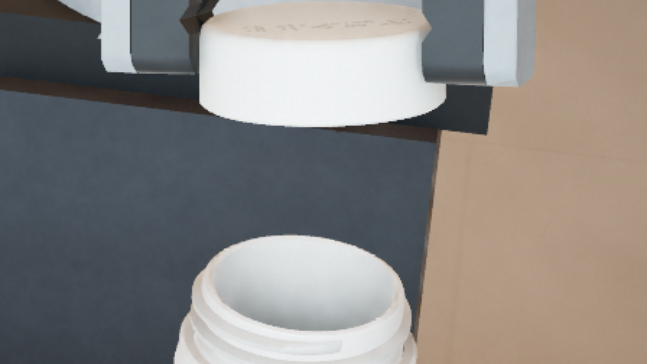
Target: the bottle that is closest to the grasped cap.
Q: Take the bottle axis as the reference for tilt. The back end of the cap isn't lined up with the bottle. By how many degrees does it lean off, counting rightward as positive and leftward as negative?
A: -6.1°

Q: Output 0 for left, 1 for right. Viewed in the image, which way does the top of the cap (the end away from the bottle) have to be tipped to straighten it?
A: 1

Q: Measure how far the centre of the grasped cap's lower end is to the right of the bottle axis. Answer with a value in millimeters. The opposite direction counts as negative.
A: +0.2

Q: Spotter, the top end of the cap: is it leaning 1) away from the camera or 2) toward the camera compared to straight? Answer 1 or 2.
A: 1

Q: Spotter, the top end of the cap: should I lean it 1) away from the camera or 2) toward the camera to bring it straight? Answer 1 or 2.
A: 2

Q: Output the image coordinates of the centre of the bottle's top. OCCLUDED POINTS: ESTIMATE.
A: (304, 282)

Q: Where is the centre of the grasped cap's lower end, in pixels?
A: (322, 100)

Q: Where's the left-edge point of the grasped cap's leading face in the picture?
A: (200, 102)

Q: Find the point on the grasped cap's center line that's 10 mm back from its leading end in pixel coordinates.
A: (321, 38)

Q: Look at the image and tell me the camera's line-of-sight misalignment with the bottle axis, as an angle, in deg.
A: 60.5°

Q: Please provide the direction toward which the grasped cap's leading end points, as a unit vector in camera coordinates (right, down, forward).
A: [0.02, 0.98, 0.22]

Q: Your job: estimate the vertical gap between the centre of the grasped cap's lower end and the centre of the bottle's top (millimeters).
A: 33.0 mm

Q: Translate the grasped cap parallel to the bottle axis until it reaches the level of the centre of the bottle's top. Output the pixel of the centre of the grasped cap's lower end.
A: (305, 282)

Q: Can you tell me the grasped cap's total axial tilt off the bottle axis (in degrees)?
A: 14.8°
